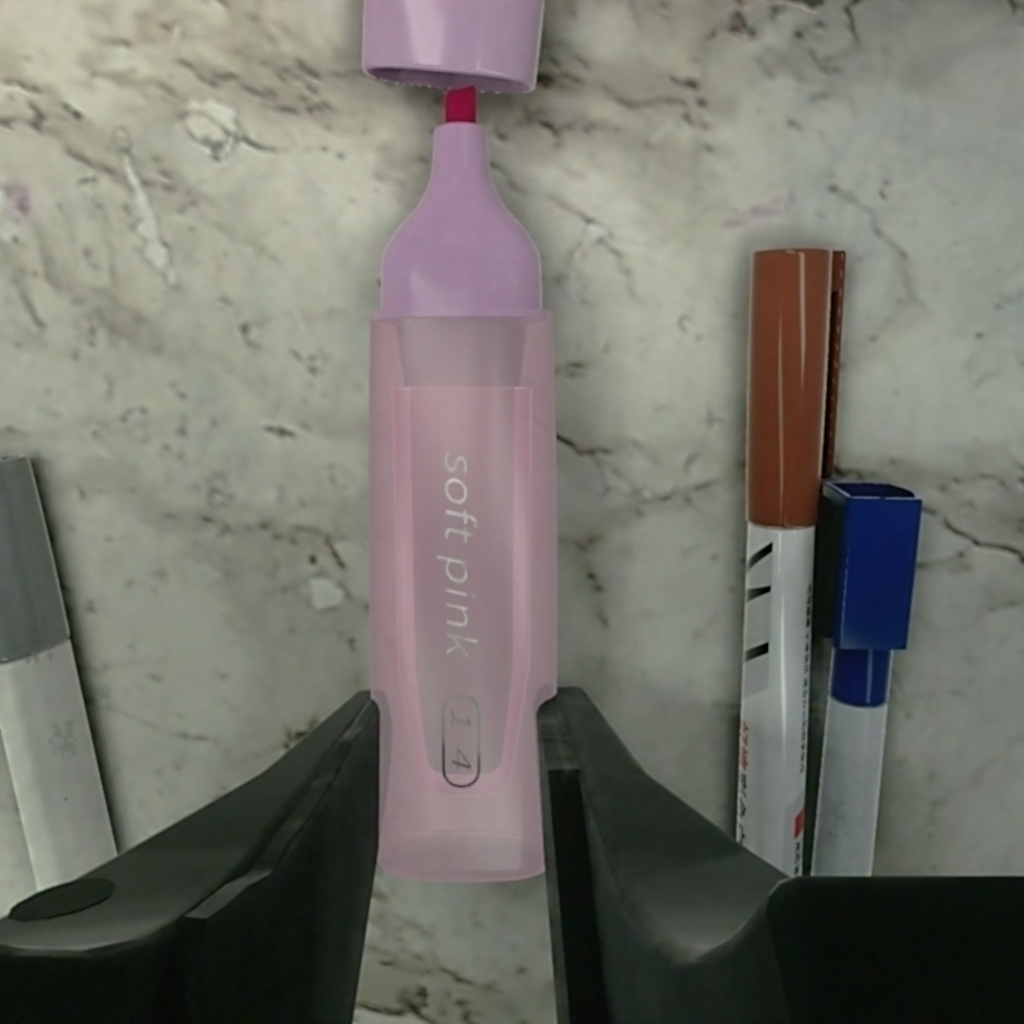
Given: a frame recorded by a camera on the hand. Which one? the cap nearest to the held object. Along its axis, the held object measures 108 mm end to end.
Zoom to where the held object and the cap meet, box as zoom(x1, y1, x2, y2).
zoom(390, 0, 690, 300)
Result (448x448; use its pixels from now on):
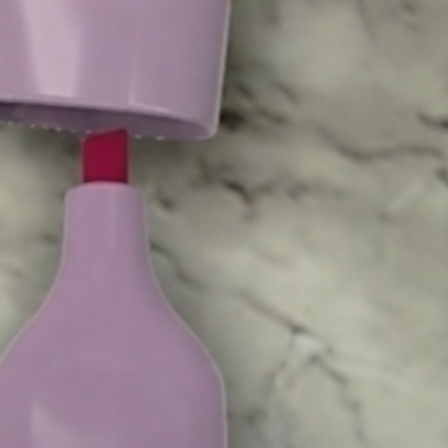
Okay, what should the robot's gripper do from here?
Swing the held object's back end 5° left and 10° away from the camera, pivoting on its leading end. Move the held object 4 mm away from the camera. Then guide it straight in.
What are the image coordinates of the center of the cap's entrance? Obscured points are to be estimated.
(89, 120)
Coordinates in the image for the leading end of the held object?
(105, 127)
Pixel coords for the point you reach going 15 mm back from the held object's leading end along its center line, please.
(106, 298)
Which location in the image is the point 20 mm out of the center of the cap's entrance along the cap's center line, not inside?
(73, 344)
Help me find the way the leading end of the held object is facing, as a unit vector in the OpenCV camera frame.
[0.00, -1.00, -0.09]
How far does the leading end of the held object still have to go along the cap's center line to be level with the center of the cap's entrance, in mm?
1 mm
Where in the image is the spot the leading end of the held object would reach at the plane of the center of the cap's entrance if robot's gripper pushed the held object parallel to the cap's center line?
(106, 114)
